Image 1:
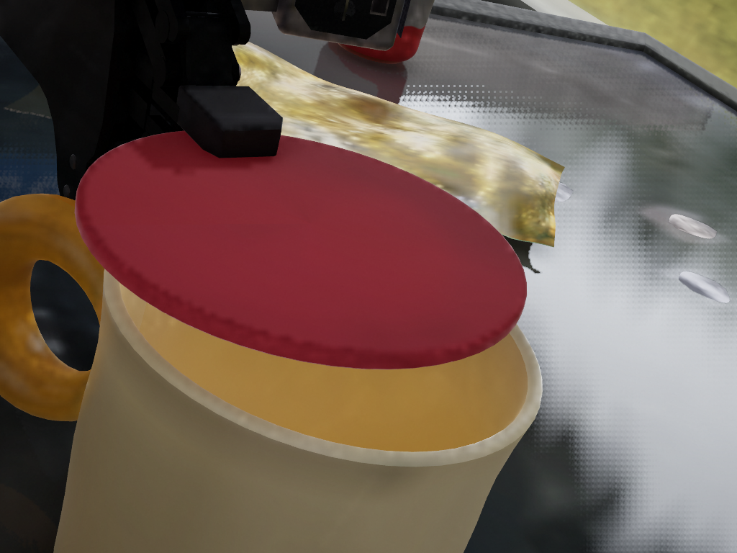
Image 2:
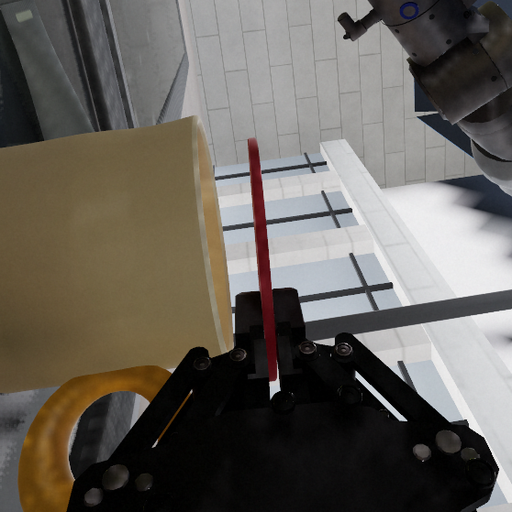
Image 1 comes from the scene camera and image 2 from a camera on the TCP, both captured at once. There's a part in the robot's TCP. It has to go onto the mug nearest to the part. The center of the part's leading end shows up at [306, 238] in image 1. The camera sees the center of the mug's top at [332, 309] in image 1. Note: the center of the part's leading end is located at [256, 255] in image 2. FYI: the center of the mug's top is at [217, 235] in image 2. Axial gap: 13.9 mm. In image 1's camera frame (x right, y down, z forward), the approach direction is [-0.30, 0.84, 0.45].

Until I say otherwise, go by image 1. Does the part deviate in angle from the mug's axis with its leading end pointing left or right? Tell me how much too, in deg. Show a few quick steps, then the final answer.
Leading end at [306, 238]
10 mm back along its center line: [317, 193]
If it were straight, that would be at [320, 194]
The difference has a component of 3.1 px left
At about 5.16 px/mm, that's 3.1 / 5.16 = 0.6 mm
Its back end leans asin(0.6 / 10) = 3° that way, so its leading end points right
Answer: right, 3 degrees
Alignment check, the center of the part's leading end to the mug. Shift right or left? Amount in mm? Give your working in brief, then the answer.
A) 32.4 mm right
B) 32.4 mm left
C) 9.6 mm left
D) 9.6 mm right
Leading end at [306, 238], mug at [332, 309]
Gap along the axis ≈ 13.9 mm
Pushed straight on, it lands at [287, 296]
Its miss has a component of 46.7 px left
Scale that way ≈ 4.88 px/mm
Offset = 46.7 / 4.88 = 9.6 mm
Answer: D
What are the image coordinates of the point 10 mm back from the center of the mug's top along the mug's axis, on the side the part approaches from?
[347, 268]
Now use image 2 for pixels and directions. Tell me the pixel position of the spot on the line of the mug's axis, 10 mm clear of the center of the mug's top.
[243, 231]
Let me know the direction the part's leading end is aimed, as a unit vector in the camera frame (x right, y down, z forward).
[-0.99, 0.08, -0.06]
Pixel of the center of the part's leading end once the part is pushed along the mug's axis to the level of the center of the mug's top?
[220, 261]
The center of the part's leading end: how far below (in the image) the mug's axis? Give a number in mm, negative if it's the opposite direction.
9.6
